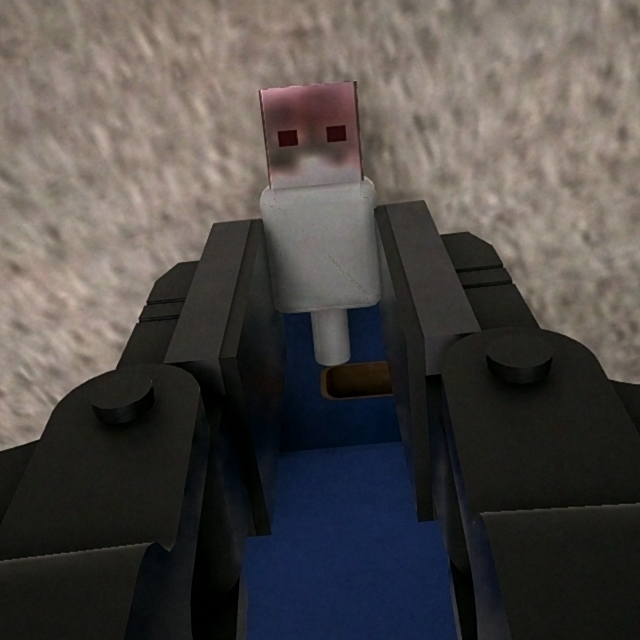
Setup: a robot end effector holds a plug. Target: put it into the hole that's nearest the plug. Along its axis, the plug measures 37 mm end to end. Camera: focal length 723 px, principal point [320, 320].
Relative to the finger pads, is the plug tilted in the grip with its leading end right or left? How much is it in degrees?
left, 1 degree
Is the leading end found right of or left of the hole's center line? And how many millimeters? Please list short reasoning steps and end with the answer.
Leading end at [333, 359], hole at [379, 378]
Gap along the axis ≈ 5.4 mm
Pushed straight in, it lands at [336, 390]
Its miss has a component of 44.2 px left
Scale that way ≈ 6.89 px/mm
Offset = 44.2 / 6.89 = 6.4 mm
So: left, 6.4 mm
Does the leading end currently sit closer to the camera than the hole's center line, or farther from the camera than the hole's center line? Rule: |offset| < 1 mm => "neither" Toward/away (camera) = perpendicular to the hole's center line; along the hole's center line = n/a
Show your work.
Leading end at [333, 359], hole at [379, 378]
Gap along the axis ≈ 5.4 mm
Pushed straight in, it lands at [336, 390]
Its miss has a component of 8.8 px closer to the camera
Scale that way ≈ 4.18 px/mm
Offset = 8.8 / 4.18 = 2.1 mm
So: closer
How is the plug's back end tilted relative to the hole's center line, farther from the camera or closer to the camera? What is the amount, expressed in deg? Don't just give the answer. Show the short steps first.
If it were straight, the plug would be seen about 55° from end-on
It's seen about 68° from end-on
Its back end leans 68 - 55 = 13° farther from the camera, so its leading end points closer to the camera
So: farther, 13 degrees
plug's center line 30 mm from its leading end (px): [313, 141]
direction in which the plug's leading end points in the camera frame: [0.09, 0.94, 0.33]
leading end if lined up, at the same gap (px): [377, 347]
